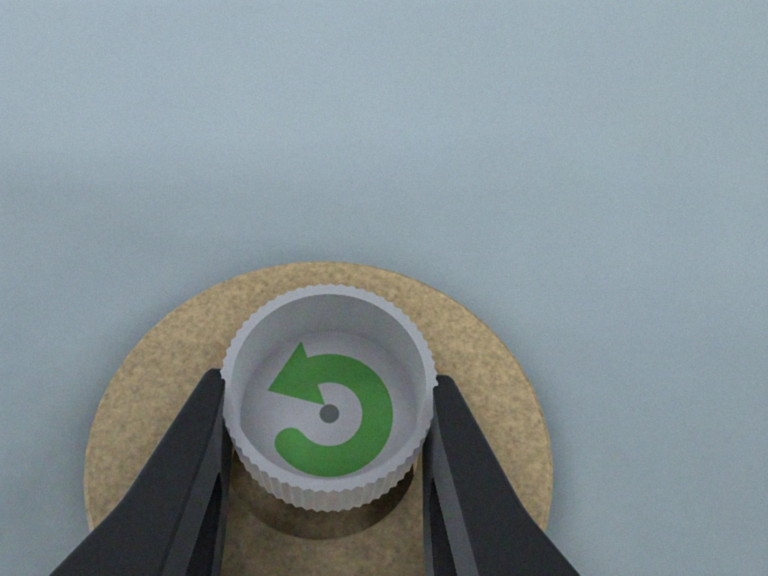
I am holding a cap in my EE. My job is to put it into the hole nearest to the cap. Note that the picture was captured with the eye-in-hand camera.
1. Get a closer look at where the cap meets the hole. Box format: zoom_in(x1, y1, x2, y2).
zoom_in(90, 166, 500, 576)
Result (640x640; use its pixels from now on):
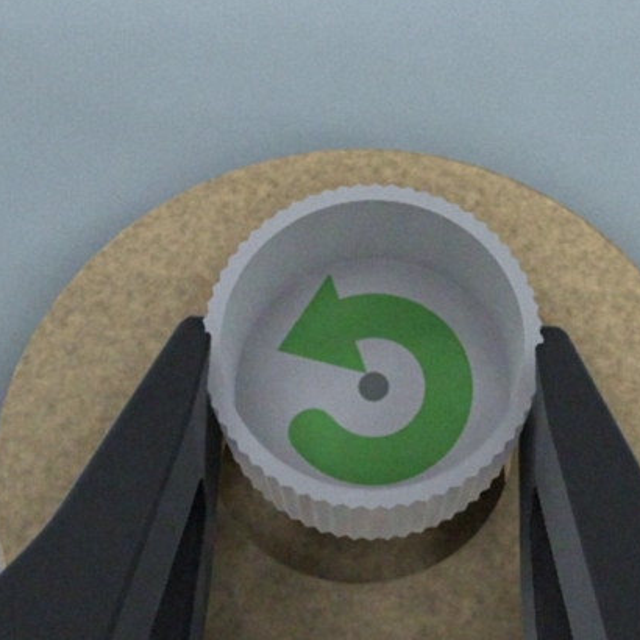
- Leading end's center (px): (373, 391)
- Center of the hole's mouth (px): (362, 436)
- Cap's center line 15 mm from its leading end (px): (373, 345)
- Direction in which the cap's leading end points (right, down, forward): [-0.05, 0.42, 0.91]
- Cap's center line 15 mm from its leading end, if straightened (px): (373, 319)
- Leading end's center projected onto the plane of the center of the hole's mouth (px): (373, 426)
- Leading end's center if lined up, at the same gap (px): (361, 401)
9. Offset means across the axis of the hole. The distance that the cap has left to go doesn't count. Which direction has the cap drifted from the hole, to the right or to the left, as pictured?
It has drifted to the right.
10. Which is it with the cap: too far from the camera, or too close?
Too far from the camera, 1.1 mm.
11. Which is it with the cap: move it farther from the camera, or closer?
Move it closer to the camera, 1.1 mm.
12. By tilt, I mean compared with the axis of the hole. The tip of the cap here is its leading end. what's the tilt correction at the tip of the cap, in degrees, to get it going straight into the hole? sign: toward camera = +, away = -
+10°
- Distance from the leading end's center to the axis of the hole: 1.6 mm
